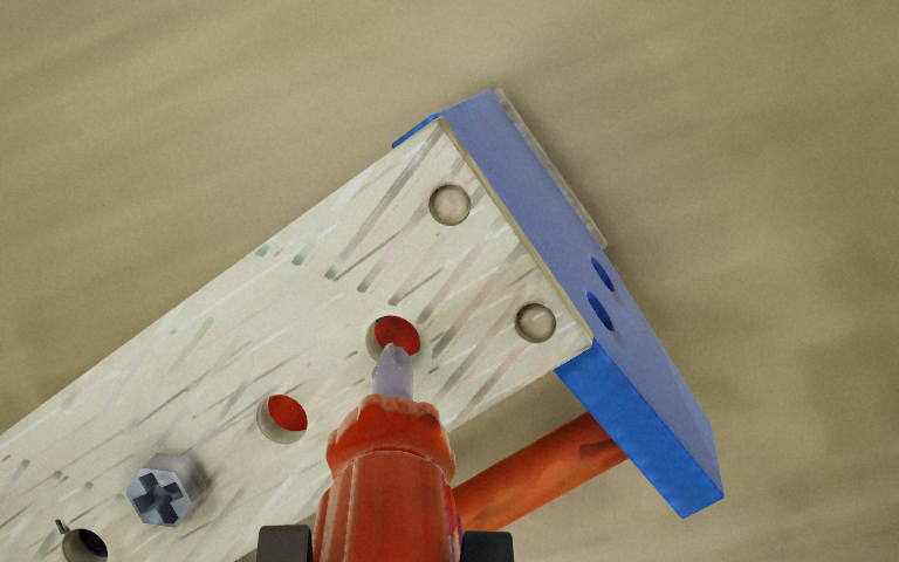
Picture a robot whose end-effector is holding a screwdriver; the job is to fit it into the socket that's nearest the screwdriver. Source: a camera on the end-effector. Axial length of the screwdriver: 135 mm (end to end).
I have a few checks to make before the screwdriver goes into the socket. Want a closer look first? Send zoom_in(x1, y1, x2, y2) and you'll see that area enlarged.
zoom_in(300, 250, 460, 410)
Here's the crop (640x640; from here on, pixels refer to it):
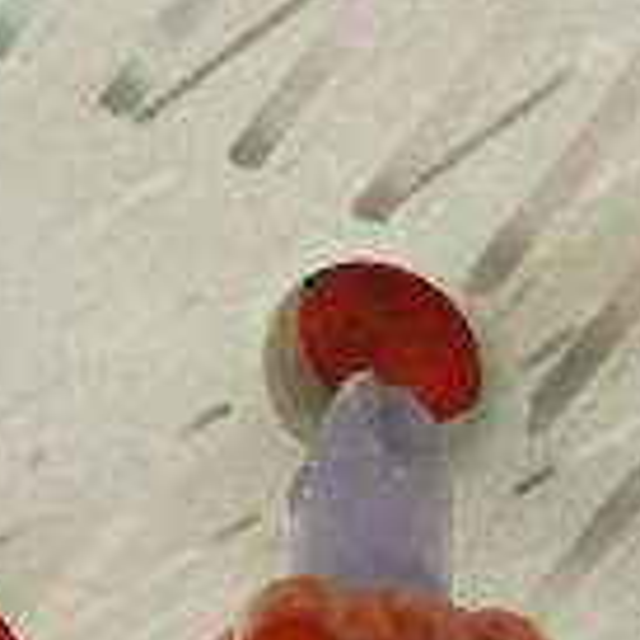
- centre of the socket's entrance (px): x=370, y=368
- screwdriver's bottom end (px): x=372, y=405
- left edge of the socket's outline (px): x=263, y=361
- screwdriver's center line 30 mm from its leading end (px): x=370, y=594
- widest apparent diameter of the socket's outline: 222 px
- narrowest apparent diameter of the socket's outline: 202 px
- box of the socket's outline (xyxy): [263, 262, 478, 472]
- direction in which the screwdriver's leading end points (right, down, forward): [-0.05, -0.28, 0.96]
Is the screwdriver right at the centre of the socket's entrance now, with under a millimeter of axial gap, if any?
no
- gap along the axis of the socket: 8.7 mm
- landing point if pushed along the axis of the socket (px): x=403, y=362
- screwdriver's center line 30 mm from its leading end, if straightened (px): x=248, y=577
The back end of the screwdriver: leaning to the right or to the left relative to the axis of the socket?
right
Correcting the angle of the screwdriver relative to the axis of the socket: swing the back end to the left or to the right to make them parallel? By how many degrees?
left, 13.4°
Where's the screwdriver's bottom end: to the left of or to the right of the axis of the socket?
right
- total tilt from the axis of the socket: 13.5°
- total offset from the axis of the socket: 2.3 mm
